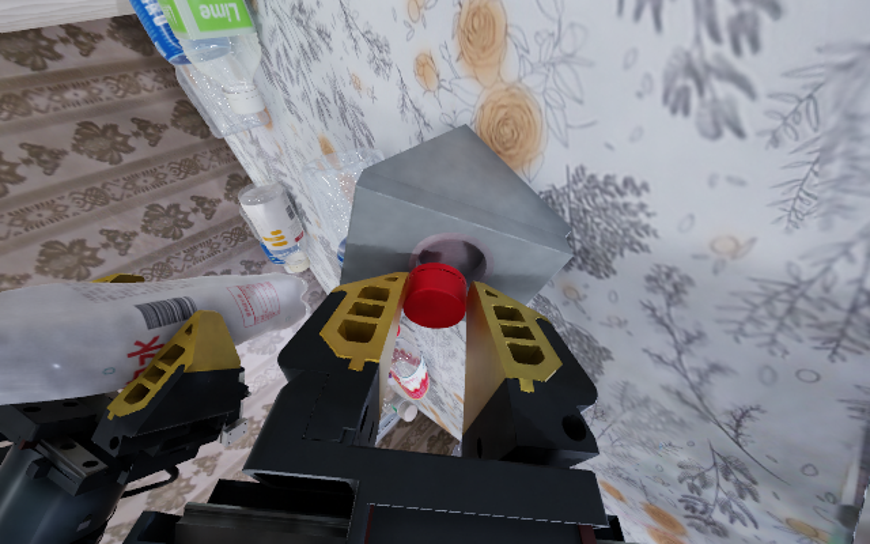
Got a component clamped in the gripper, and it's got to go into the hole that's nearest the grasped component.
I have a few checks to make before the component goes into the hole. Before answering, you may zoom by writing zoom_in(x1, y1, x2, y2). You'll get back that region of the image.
zoom_in(380, 190, 540, 350)
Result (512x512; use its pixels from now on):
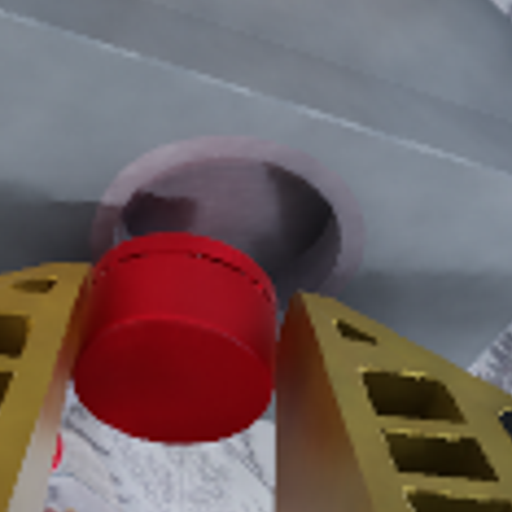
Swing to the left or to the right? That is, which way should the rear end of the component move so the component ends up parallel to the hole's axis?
right
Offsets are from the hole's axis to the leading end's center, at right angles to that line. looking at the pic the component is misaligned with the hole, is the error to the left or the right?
to the left
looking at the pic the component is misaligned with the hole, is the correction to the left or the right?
to the right
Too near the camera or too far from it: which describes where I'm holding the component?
Too far from it.
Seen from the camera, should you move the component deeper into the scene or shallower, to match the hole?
Shallower
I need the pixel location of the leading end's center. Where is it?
[180, 302]
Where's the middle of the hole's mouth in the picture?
[225, 246]
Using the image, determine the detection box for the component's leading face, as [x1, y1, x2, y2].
[86, 231, 276, 362]
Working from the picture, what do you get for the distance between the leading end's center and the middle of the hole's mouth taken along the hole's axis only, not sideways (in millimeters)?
5.8 mm
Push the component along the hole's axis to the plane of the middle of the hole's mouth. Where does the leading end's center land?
[181, 274]
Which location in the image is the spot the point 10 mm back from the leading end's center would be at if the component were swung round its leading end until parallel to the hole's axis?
[177, 352]
